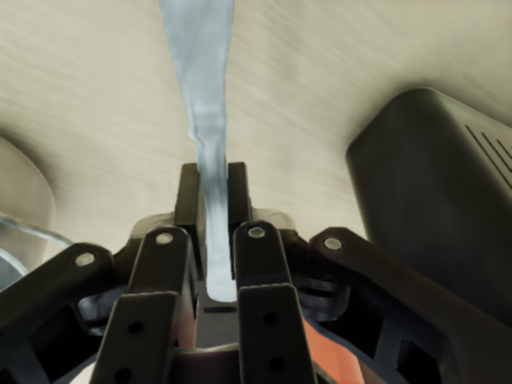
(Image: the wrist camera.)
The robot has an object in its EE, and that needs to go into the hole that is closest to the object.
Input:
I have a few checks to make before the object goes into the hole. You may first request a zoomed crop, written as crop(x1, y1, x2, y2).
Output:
crop(150, 200, 310, 360)
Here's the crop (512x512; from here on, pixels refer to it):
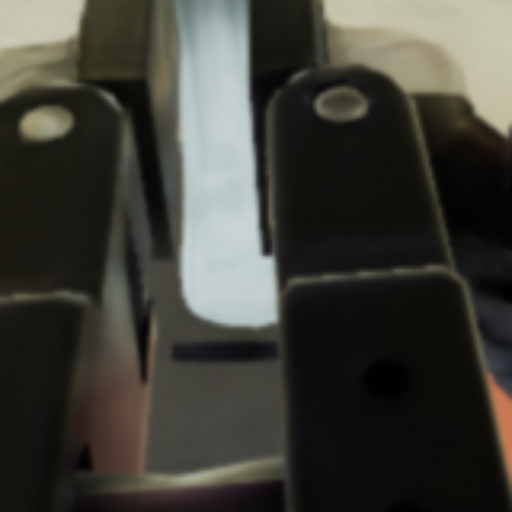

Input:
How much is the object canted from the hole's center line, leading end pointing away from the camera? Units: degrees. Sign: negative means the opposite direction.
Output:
-1

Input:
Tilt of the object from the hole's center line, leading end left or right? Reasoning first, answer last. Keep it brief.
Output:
Leading end at (255, 320)
50 mm back along its center line: (233, 134)
If it were straight, that would be at (298, 152)
The difference has a component of 68.2 px left
At about 7.72 px/mm, that's 68.2 / 7.72 = 8.8 mm
Its tail end leans asin(8.8 / 50) = 10° that way, so its leading end points right
So: Right

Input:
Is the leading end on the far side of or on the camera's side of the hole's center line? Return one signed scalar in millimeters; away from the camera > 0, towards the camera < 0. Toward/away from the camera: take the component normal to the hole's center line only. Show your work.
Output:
Leading end at (255, 320), hole at (229, 351)
Gap along the axis ≈ 30.1 mm
Pushed straight in, it lands at (236, 393)
Its miss has a component of 39.1 px towards the camera
Scale that way ≈ 5.4 px/mm
Offset = 39.1 / 5.4 = 7.2 mm
So: -7.2

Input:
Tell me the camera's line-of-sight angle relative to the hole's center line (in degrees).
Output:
24°

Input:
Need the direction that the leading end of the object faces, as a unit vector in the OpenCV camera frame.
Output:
[0.01, 0.69, 0.73]

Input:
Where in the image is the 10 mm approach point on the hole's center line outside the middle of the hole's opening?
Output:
(235, 327)
